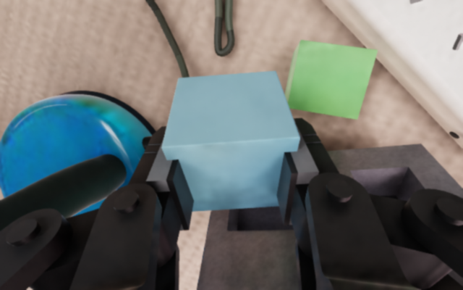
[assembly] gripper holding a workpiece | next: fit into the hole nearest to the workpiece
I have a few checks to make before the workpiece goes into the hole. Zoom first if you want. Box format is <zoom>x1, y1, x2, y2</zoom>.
<zoom>90, 40, 340, 290</zoom>
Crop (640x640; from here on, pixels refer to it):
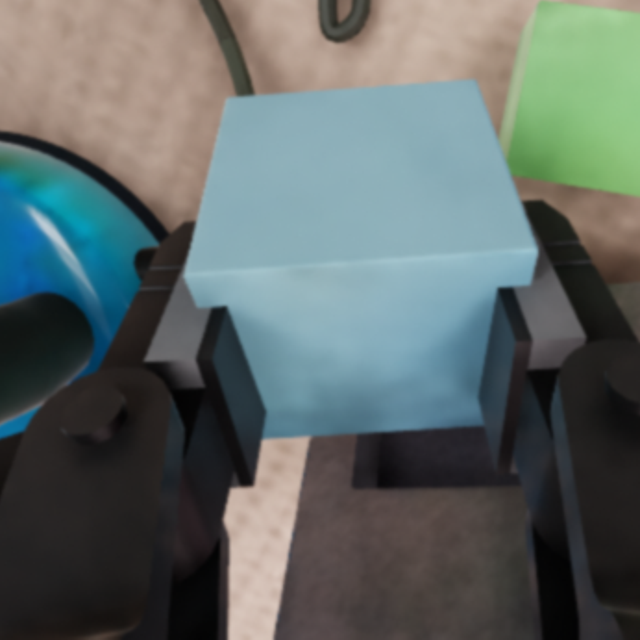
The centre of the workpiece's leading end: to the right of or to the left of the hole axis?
Left
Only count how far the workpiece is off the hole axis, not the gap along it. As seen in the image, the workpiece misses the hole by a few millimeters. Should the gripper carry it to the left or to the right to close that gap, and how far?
To the right, 12.9 mm
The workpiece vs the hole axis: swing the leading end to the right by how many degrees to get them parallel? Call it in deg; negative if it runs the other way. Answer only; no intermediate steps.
6.8
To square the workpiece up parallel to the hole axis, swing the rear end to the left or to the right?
Left
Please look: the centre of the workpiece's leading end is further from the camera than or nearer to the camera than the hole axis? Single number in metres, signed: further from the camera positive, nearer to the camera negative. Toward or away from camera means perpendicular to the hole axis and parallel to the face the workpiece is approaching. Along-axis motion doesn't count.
-0.0016
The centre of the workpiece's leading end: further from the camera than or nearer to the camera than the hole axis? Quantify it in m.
Nearer, 0.0016 m
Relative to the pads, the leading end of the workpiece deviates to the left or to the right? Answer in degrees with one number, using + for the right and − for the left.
-0.4
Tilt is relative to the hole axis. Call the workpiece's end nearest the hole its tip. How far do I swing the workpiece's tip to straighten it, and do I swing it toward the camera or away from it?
9.7°, toward the camera
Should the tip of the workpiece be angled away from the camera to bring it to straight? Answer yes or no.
no
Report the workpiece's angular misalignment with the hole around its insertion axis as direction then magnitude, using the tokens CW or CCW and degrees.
CCW 6.3
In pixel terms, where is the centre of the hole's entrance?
[456, 397]
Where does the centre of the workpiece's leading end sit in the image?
[370, 336]
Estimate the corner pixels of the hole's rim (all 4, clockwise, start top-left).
[367, 335], [543, 323], [581, 485], [351, 489]
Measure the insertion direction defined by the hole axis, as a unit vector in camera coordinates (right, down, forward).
[0.18, 0.77, 0.61]
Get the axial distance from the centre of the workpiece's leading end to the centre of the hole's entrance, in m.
0.0215 m
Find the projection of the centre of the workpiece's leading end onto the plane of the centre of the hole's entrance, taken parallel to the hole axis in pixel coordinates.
[390, 416]
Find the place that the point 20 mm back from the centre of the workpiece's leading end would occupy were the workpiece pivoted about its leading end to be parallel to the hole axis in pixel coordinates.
[346, 239]
